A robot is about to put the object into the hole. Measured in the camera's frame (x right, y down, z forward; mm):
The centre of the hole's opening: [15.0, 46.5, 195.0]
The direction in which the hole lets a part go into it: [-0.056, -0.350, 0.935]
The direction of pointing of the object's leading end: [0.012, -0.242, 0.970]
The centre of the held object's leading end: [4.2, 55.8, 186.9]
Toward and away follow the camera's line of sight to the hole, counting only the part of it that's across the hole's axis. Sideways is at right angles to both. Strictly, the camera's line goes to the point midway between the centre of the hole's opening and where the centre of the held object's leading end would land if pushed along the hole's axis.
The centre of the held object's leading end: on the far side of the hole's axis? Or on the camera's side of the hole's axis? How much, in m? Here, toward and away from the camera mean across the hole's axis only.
Far side, 0.004 m
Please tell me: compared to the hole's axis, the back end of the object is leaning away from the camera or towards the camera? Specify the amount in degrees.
Towards, 7.1°
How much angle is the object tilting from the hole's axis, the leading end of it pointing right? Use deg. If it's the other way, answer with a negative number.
2.8
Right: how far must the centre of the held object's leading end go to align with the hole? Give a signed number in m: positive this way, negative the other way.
0.012
